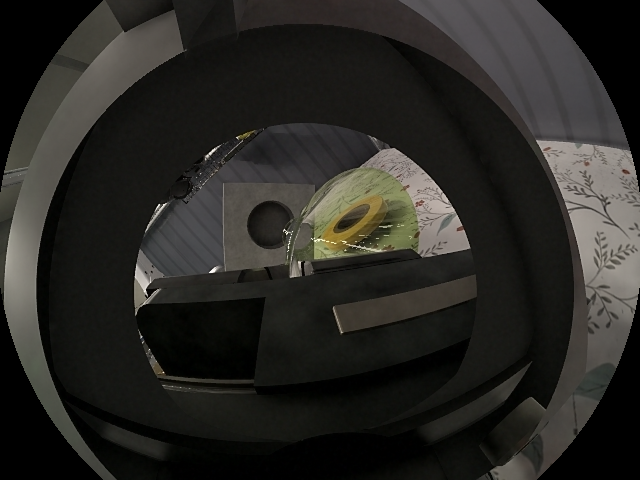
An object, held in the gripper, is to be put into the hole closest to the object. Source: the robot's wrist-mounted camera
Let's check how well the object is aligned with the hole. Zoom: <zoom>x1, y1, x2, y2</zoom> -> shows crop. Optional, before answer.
<zoom>200, 120, 380, 300</zoom>
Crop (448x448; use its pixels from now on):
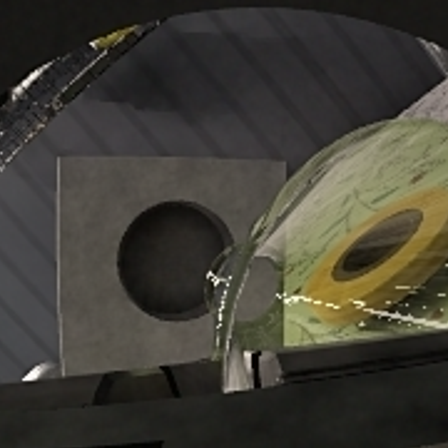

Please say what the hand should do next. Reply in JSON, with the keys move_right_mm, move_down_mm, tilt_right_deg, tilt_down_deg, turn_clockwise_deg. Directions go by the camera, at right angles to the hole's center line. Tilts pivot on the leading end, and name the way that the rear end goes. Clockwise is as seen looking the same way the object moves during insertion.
{"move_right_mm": -21.3, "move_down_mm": -8.4, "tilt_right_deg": -14, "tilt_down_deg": -5, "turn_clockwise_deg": 0}
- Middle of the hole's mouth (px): (178, 261)
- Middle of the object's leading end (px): (246, 286)
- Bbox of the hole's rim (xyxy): [117, 200, 237, 322]
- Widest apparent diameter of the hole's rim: 122 px
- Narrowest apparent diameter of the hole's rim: 119 px
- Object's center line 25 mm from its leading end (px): (285, 301)

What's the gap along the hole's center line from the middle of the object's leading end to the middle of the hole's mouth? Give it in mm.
Can't tell exactly when looking along the axis: roughly 3 to 23 mm. A look from the side would settle it.
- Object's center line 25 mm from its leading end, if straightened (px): (267, 295)
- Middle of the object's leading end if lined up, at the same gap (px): (180, 262)
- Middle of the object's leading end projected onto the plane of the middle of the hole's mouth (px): (240, 284)
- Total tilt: 14°
